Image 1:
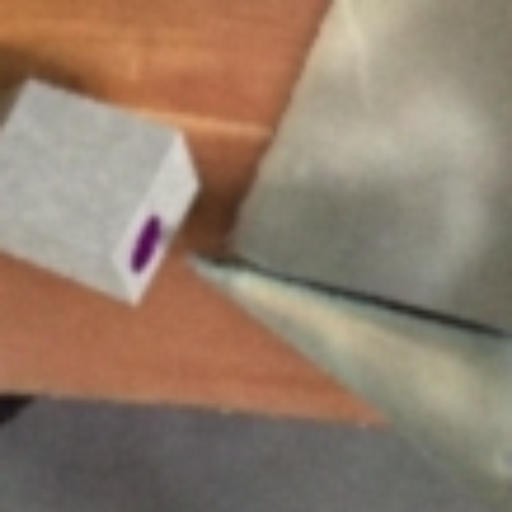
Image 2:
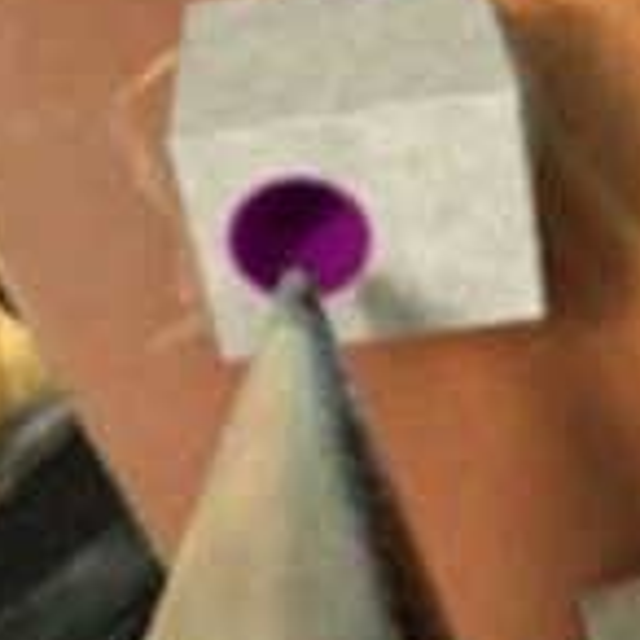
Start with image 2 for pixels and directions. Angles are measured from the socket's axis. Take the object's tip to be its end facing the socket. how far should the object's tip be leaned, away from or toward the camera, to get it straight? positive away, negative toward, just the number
+5°

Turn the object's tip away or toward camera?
away

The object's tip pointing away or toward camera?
toward

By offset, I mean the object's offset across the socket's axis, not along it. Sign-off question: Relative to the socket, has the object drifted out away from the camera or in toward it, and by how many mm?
In toward the camera, 2.6 mm
